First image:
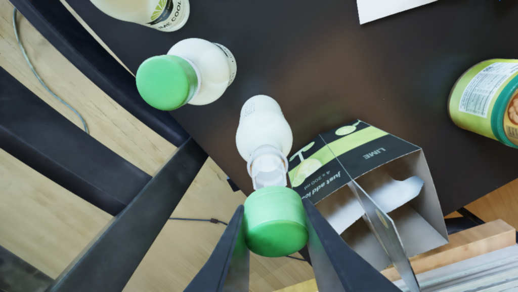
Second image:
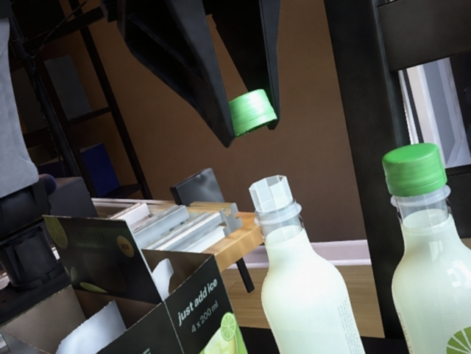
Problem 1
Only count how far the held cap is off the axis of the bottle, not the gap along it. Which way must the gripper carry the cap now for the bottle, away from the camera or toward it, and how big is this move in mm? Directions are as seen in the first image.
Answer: Away from the camera, 4.6 mm.
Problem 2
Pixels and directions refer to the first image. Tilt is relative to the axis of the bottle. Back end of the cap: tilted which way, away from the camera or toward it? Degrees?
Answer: Away from the camera, 14°
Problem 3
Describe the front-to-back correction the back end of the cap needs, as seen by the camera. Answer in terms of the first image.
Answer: Leaning toward the camera
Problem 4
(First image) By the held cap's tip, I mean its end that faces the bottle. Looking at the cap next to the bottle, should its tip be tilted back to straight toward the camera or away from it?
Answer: Its tip should be tilted back away from the camera.
